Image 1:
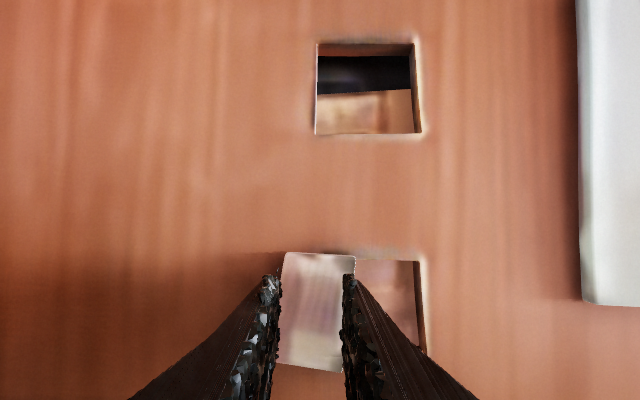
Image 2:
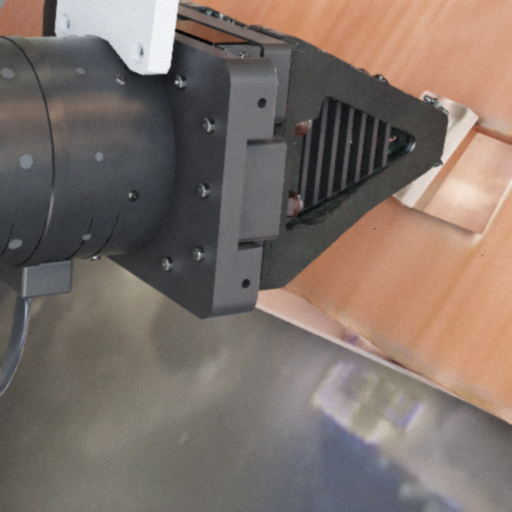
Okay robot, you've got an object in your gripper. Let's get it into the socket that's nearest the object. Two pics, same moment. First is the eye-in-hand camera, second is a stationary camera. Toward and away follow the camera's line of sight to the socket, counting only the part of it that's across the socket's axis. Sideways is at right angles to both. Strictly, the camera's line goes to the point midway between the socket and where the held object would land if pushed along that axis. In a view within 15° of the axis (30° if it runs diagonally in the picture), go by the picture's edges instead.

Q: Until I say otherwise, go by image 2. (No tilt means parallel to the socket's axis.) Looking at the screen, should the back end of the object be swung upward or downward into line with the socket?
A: downward
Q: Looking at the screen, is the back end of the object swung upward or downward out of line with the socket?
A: upward
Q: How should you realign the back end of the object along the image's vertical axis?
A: Tilt it down
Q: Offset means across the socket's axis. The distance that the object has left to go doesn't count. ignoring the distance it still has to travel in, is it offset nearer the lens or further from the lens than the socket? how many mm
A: further from the lens, 17.4 mm
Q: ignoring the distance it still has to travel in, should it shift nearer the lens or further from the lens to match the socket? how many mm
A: nearer the lens, 17.4 mm
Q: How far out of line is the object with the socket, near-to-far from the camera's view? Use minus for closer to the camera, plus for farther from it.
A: +17.4 mm
